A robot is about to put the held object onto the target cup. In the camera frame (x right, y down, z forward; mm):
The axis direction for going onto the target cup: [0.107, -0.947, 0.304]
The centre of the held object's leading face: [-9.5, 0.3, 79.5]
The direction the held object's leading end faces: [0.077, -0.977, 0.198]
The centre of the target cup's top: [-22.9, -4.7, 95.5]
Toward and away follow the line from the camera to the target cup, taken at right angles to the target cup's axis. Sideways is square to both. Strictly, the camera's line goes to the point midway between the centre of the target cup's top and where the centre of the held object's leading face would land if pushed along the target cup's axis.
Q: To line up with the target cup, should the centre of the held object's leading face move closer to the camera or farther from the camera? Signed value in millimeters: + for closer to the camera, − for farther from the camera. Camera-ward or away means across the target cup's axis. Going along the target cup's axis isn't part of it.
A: -16.6
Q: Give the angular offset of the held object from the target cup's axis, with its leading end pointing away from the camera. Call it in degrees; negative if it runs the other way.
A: -6
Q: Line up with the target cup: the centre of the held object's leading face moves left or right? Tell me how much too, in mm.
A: 10.9 mm left
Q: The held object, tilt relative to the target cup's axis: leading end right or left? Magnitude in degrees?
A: 3 deg left
